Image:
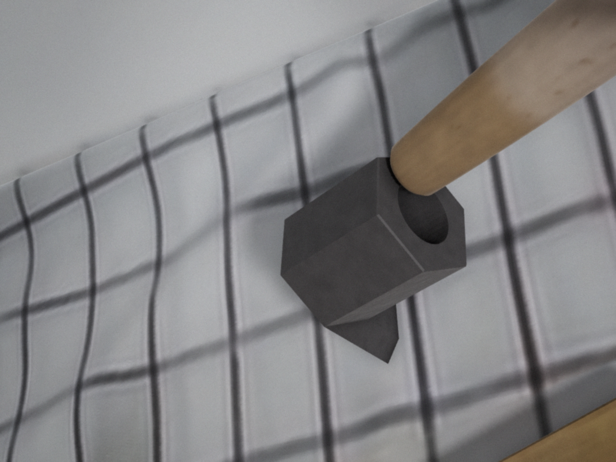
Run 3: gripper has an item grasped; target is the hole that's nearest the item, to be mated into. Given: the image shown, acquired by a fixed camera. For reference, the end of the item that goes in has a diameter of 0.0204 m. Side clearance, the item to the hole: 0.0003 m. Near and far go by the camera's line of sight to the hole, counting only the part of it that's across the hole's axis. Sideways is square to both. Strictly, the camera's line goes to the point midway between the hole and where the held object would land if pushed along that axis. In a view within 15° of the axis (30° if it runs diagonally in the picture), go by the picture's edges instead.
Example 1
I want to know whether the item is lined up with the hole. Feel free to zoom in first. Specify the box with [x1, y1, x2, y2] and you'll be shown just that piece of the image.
[246, 0, 616, 370]
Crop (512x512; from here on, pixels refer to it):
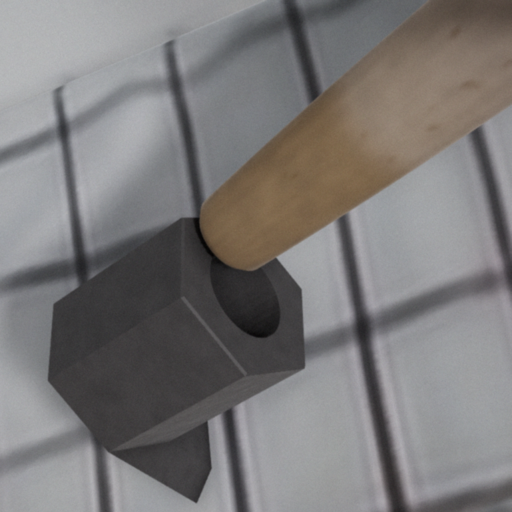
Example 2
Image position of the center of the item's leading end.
(222,241)
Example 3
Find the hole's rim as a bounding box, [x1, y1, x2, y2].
[210, 248, 279, 337]
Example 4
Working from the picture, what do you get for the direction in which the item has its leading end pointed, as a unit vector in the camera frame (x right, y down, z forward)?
[-0.62, 0.49, 0.61]
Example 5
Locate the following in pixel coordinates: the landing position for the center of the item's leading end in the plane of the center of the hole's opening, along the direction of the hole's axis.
(218,243)
